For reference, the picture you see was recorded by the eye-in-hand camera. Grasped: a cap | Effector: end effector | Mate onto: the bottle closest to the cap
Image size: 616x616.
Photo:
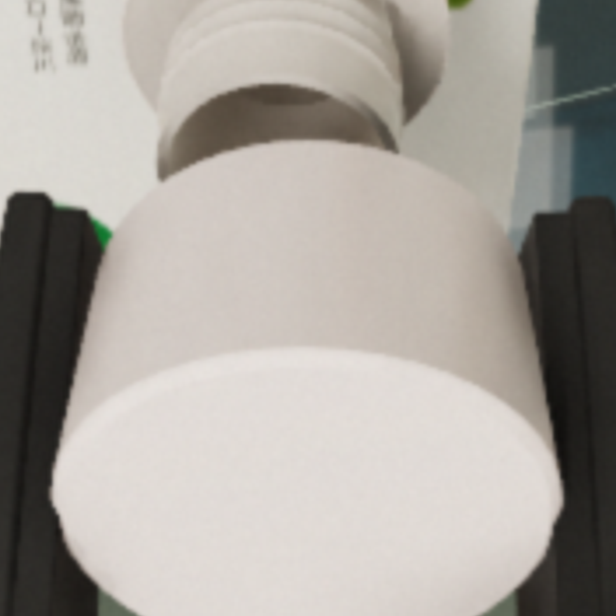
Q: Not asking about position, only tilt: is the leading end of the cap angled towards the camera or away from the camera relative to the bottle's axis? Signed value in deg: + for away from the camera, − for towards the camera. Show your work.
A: If it were straight, the cap would be seen about 48° from end-on
It's seen about 43° from end-on
Its back end leans 48 - 43 = 5° towards the camera, so its leading end points away from the camera
Final answer: +5
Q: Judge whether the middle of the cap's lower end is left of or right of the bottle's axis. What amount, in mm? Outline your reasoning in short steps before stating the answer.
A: Leading end at (310, 311), bottle at (277, 170)
Gap along the axis ≈ 20.2 mm
Pushed straight on, it lands at (313, 172)
Its miss has a component of 35.7 px right
Scale that way ≈ 9.43 px/mm
Offset = 35.7 / 9.43 = 3.8 mm
Final answer: 3.8 mm right
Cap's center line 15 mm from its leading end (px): (308, 428)
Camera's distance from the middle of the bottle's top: 13.6 cm
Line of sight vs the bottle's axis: 41°
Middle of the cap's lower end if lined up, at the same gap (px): (270, 310)
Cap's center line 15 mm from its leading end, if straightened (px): (307, 437)
